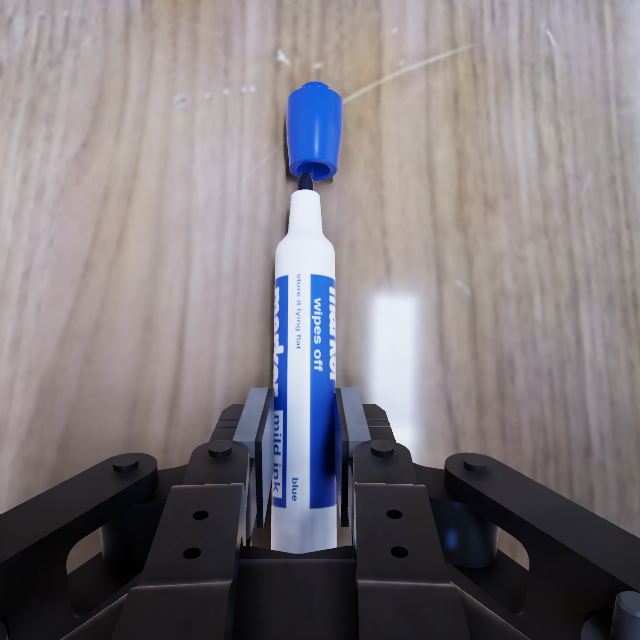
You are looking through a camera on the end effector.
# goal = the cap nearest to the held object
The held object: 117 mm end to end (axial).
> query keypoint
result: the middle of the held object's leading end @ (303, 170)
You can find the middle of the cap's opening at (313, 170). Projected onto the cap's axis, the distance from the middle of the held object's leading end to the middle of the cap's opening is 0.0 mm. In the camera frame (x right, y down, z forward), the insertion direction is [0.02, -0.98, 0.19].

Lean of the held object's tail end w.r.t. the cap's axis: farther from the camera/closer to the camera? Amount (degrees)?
farther, 1 deg
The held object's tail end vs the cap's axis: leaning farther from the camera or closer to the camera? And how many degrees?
farther, 1 deg
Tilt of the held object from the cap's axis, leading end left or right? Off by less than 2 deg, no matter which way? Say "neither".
neither
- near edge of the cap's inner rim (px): (313, 162)
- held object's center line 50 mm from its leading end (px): (302, 326)
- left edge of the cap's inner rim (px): (296, 170)
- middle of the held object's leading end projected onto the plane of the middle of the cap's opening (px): (303, 170)
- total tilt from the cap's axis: 1 deg
